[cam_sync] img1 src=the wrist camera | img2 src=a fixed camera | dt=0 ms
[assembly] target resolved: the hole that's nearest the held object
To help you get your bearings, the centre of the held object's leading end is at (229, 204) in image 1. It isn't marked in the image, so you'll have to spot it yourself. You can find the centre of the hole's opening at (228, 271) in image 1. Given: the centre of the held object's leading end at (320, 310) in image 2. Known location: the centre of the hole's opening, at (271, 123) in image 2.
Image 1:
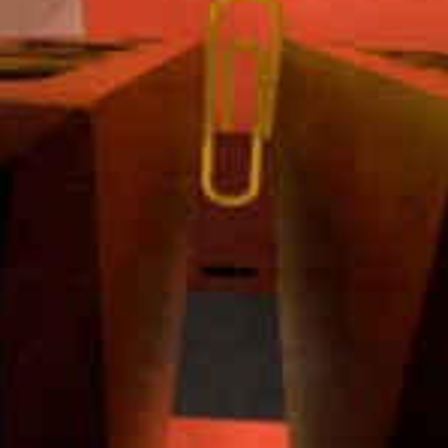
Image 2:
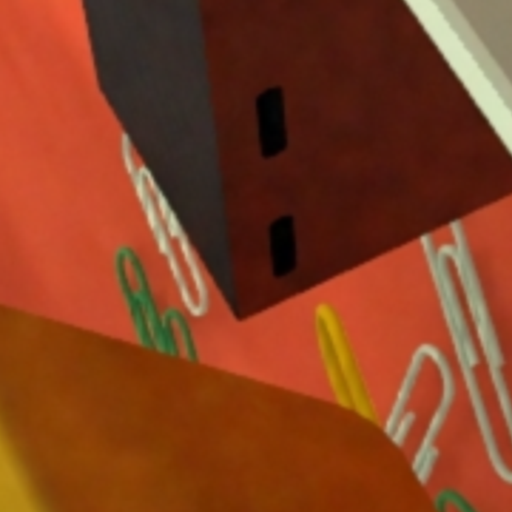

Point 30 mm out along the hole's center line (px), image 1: (233, 105)
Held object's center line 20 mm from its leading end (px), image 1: (235, 92)
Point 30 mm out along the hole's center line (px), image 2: (467, 429)
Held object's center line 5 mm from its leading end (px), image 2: (342, 368)
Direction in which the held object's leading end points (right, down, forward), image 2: [-0.33, -0.79, 0.52]
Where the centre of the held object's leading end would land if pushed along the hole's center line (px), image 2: (219, 146)
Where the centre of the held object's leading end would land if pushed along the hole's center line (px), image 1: (227, 292)
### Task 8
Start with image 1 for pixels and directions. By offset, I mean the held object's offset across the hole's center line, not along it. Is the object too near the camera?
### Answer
Yes
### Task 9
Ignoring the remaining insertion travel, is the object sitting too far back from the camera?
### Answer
No.
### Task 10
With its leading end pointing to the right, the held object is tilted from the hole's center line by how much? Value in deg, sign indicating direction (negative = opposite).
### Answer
-1
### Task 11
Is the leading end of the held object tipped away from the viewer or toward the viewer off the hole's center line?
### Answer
Away
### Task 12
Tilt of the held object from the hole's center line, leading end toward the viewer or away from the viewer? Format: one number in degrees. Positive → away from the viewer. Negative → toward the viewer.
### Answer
10
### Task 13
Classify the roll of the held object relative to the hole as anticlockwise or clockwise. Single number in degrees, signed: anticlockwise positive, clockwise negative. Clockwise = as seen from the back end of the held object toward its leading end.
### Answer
-1
